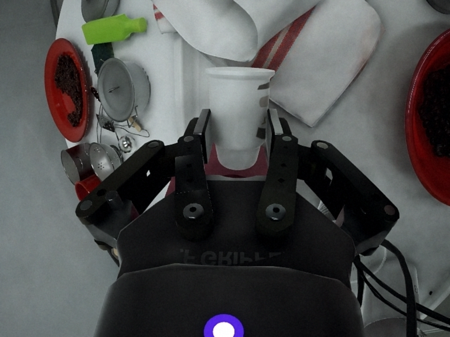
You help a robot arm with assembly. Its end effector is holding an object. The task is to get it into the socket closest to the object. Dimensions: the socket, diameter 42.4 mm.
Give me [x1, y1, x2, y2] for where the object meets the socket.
[110, 20, 340, 250]
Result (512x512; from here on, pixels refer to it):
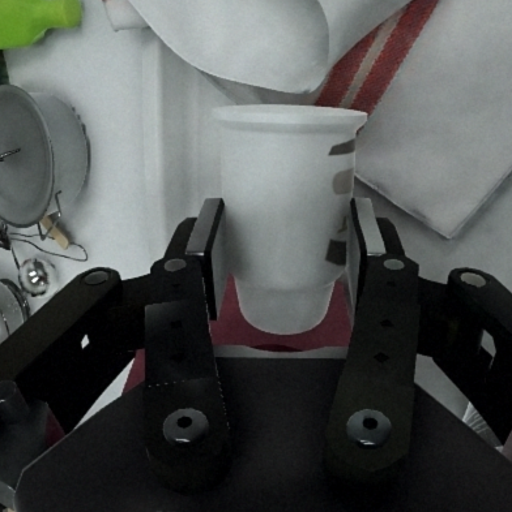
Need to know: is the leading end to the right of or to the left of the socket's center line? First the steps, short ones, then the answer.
Leading end at (283, 321), socket at (287, 379)
Gap along the axis ≈ 25.8 mm
Pushed straight in, it lands at (264, 377)
Its miss has a component of 22.4 px to the left
Scale that way ≈ 2.68 px/mm
Offset = 22.4 / 2.68 = 8.4 mm
=> left
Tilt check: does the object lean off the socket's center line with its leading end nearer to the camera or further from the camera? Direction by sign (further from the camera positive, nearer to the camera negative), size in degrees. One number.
-3
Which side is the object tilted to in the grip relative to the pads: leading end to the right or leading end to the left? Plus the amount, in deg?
left, 2°
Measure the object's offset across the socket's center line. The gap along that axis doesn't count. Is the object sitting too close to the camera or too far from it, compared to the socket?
Too close
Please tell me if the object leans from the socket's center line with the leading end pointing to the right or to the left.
right
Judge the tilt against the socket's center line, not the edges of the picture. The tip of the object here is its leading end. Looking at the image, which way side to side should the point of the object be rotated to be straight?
Left
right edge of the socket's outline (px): (340, 397)
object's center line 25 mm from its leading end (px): (285, 252)
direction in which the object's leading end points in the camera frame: [-0.01, 0.88, 0.48]
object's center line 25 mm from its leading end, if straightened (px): (303, 257)
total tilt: 15°
